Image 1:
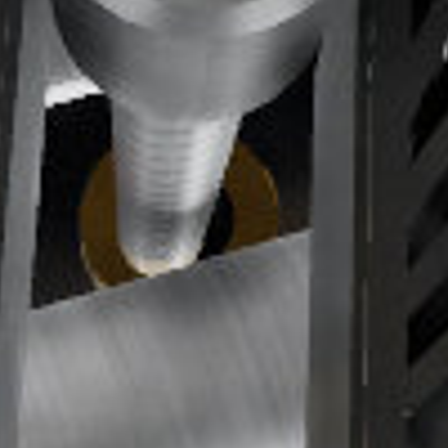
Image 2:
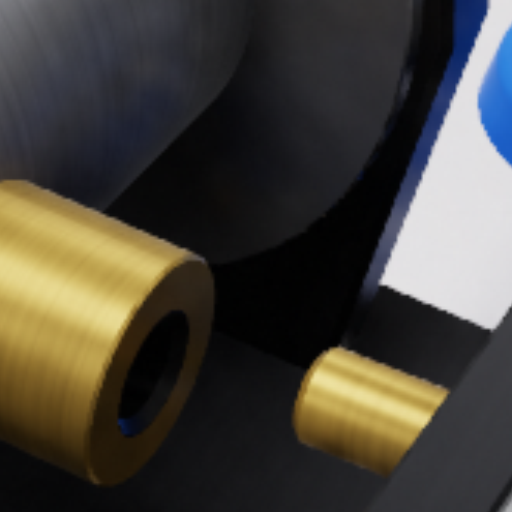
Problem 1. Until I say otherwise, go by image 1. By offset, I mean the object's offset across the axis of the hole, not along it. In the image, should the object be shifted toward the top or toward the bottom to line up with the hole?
Toward the top

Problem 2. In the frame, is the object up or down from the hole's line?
It's down from the line in the frame.

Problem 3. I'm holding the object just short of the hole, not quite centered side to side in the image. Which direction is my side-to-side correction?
Rightward.

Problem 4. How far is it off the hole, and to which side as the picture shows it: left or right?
2.0 mm to the left

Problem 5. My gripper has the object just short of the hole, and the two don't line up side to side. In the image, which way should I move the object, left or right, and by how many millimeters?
Right, 2.0 mm

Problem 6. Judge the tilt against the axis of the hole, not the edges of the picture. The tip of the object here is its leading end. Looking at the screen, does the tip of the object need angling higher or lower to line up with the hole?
Lower
